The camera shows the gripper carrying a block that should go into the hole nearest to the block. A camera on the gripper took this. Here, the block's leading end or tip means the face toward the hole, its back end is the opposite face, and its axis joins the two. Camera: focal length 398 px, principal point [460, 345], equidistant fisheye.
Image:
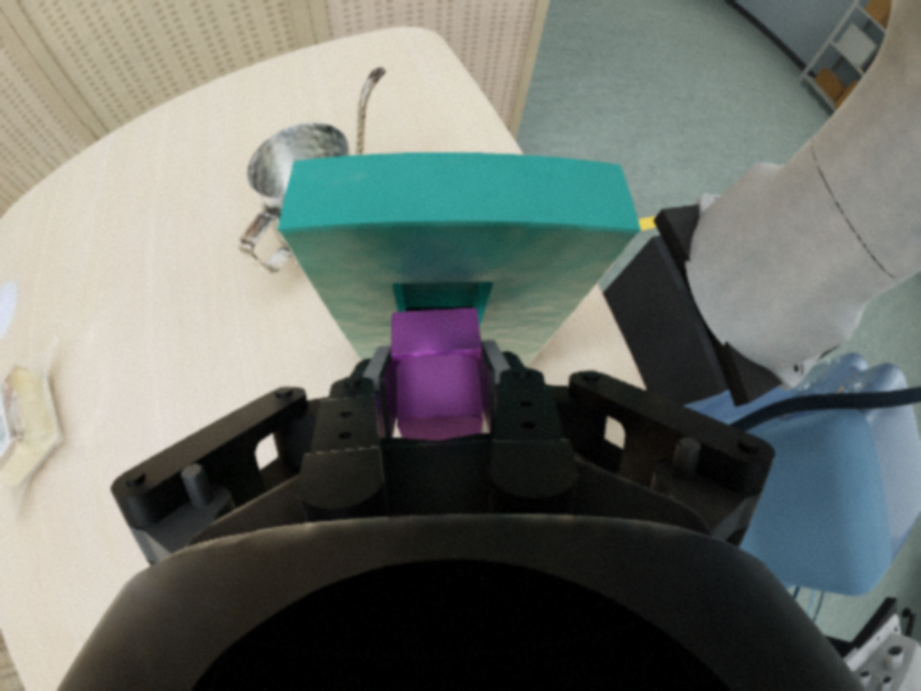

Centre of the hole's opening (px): [441, 318]
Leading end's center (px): [437, 354]
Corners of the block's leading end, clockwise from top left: [391, 312], [477, 307], [470, 385], [408, 389]
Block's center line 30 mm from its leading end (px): [440, 422]
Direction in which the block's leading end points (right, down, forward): [-0.07, -0.85, 0.52]
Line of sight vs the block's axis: 59.6 degrees
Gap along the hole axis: 15 mm
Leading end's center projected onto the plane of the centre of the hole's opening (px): [436, 320]

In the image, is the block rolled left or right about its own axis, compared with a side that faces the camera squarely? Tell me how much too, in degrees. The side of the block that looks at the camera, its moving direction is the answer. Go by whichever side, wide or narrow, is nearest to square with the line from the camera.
Left, 0.5 degrees

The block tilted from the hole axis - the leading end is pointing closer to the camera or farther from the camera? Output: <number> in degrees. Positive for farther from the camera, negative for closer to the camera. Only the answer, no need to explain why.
14.4

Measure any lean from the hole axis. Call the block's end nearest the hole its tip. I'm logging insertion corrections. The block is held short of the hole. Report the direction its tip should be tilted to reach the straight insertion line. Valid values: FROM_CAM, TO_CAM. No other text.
TO_CAM

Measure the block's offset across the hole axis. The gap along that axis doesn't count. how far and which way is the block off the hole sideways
2 mm left

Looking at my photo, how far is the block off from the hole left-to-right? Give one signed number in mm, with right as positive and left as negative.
-2 mm
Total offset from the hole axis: 3 mm
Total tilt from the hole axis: 14.5 degrees
